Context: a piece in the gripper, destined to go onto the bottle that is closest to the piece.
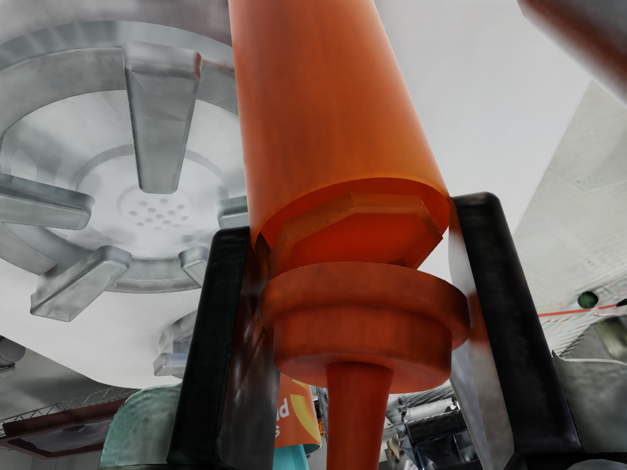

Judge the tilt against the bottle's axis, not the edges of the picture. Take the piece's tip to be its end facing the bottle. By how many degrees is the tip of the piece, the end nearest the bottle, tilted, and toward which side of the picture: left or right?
16° to the right
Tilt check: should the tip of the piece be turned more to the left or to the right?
left
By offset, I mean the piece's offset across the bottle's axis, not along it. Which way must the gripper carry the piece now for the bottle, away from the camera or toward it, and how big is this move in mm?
Toward the camera, 5.8 mm.
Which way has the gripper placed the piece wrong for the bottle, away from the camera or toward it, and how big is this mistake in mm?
Away from the camera, 5.8 mm.
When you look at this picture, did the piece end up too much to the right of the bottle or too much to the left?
left
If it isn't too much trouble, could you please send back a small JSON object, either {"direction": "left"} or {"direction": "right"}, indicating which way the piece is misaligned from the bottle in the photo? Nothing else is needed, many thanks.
{"direction": "left"}
